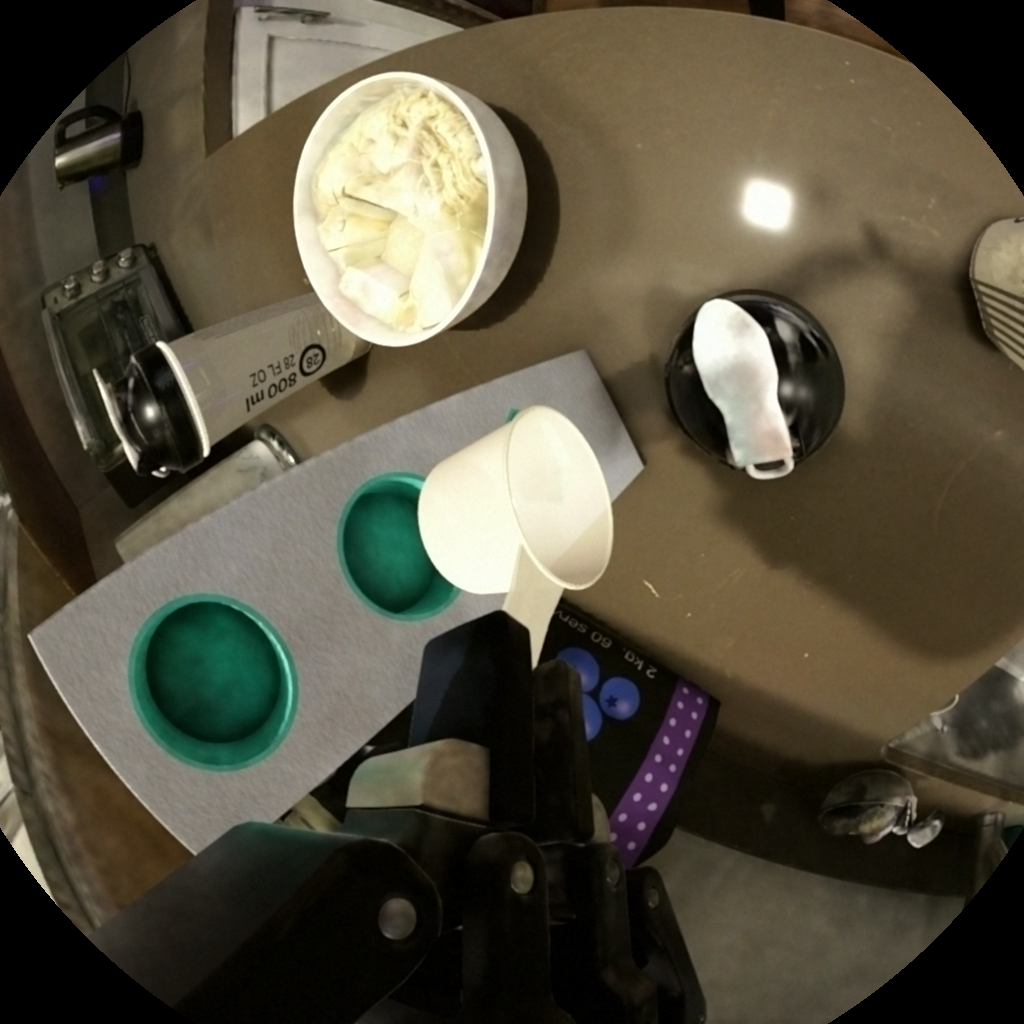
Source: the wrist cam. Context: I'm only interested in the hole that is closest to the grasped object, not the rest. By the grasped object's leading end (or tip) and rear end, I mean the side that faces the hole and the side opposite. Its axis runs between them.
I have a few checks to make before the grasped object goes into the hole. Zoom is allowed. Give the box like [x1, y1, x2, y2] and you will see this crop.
[290, 350, 650, 710]
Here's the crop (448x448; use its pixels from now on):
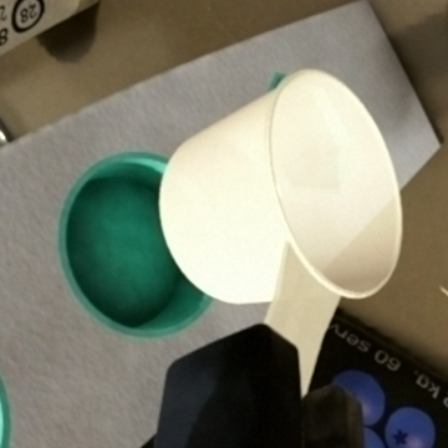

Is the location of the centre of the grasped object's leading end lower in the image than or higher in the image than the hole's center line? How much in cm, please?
higher, 0.02 cm

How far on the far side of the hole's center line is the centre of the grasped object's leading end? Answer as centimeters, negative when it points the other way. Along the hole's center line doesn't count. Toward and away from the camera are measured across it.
1.35

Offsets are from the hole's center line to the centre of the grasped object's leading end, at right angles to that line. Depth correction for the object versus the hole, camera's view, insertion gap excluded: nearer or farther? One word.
nearer

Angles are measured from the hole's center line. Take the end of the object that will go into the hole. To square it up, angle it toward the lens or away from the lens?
Away from the lens

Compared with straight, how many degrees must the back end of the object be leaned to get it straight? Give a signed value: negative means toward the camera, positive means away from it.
-9°
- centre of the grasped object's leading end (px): (226, 217)
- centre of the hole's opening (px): (148, 242)
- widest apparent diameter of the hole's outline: 174 px
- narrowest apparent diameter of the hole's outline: 151 px
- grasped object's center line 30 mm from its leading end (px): (321, 187)
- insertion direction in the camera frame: [-0.65, 0.21, 0.73]
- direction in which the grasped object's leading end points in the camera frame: [-0.75, 0.23, 0.62]
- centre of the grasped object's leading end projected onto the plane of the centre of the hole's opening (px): (188, 229)
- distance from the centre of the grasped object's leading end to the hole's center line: 1.35 cm
